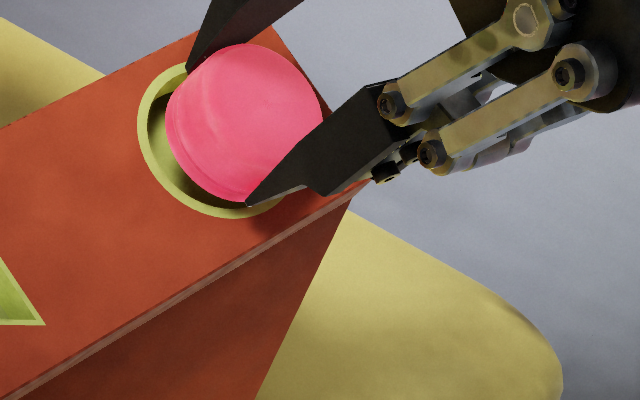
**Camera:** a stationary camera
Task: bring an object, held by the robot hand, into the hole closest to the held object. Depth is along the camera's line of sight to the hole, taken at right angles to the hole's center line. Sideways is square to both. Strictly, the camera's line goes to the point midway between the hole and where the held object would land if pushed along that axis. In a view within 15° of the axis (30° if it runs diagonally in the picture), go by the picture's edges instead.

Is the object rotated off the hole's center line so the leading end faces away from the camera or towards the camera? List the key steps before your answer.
If it were straight, the object would be seen about 34° from end-on
It's seen about 42° from end-on
Its tail end leans 42 - 34 = 8° away from the camera, so its leading end points towards the camera
Final answer: towards
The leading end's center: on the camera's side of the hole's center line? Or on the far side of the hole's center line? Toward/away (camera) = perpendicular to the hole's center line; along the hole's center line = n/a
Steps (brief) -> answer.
Leading end at (225, 138), hole at (219, 138)
Gap along the axis ≈ 4.5 mm
Pushed straight in, it lands at (218, 147)
Its miss has a component of 7.8 px towards the camera
Scale that way ≈ 3.63 px/mm
Offset = 7.8 / 3.63 = 2.1 mm
Final answer: camera's side
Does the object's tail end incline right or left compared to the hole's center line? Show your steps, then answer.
Leading end at (225, 138)
10 mm back along its center line: (248, 119)
If it were straight, that would be at (242, 119)
The difference has a component of 4.3 px right
At about 4.51 px/mm, that's 4.3 / 4.51 = 1.0 mm
Its tail end leans asin(1.0 / 10) = 6° that way, so its leading end points left
Final answer: right
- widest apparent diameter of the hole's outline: 154 px
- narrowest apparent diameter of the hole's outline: 127 px
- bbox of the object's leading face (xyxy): [164, 76, 284, 202]
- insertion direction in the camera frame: [-0.41, 0.39, 0.82]
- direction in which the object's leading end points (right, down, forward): [-0.54, 0.41, 0.73]
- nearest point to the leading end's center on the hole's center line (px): (227, 129)
